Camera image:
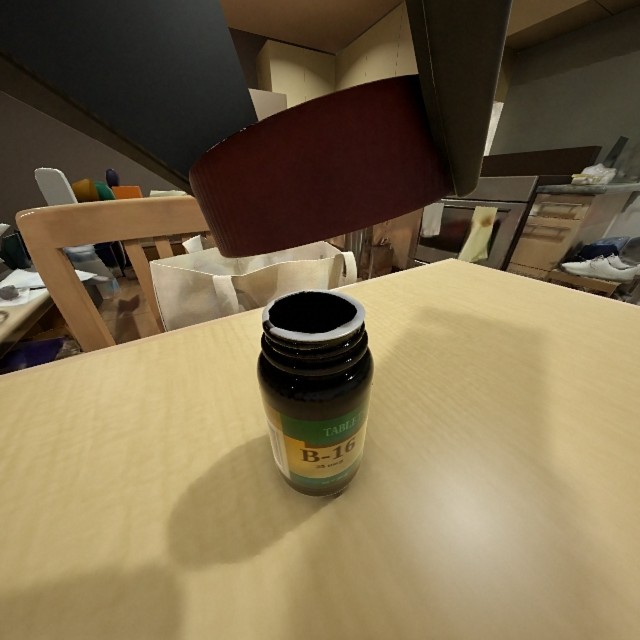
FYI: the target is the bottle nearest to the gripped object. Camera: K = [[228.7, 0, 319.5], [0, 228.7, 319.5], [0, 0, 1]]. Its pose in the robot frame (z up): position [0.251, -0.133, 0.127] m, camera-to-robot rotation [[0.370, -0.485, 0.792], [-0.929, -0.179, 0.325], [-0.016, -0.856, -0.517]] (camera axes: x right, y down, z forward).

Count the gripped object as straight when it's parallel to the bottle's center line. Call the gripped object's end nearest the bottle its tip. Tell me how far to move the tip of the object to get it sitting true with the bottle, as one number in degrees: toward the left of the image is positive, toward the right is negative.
14°
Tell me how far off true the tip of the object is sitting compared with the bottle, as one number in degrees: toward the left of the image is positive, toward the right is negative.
-14°
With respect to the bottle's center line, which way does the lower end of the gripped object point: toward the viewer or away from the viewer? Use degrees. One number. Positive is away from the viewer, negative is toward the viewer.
-2
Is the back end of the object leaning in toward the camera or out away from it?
away
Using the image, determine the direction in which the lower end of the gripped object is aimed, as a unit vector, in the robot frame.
[0.06, -0.24, -0.97]
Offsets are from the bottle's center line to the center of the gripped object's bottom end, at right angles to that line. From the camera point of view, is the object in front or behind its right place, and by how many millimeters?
In front, 25 mm
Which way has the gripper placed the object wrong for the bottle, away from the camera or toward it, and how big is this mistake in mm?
Toward the camera, 25 mm.
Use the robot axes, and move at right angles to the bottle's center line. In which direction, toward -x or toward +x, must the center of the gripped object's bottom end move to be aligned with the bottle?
+x
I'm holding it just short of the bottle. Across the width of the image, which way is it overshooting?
To the right.
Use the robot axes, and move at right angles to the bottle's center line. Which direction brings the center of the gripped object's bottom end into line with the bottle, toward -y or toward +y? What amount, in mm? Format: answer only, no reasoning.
+y, 14 mm
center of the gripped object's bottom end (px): [329, 218]
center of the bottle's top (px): [313, 309]
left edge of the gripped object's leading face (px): [228, 248]
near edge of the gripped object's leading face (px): [336, 236]
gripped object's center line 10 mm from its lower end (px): [315, 154]
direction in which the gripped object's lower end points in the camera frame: [0.26, 0.84, 0.47]
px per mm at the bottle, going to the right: 2.8
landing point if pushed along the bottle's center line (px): [329, 355]
